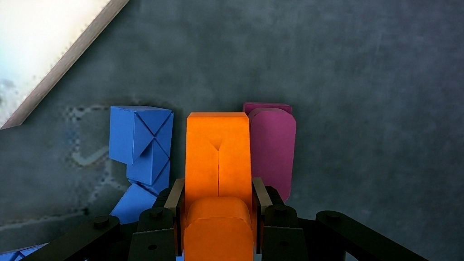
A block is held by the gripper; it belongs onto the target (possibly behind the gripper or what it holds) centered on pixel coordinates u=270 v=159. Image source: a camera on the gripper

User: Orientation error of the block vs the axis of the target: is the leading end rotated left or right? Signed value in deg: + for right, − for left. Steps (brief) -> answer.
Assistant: Leading end at [218, 166]
50 mm back along its center line: [218, 204]
If it were straight, that would be at [219, 204]
The difference has a component of 1.7 px left
At about 2.42 px/mm, that's 1.7 / 2.42 = 0.7 mm
Its tail end leans asin(0.7 / 50) = 1° that way, so its leading end points right
So: 1

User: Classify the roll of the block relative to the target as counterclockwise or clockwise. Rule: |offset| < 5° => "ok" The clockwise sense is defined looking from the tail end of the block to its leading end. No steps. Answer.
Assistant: ok
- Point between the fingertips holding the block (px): [219, 200]
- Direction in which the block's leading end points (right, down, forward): [-0.04, -0.19, 0.98]
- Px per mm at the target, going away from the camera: 1.5
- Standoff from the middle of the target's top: 8.9 mm
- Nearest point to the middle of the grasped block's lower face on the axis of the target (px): [273, 164]
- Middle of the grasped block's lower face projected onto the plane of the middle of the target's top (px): [218, 162]
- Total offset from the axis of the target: 32.4 mm
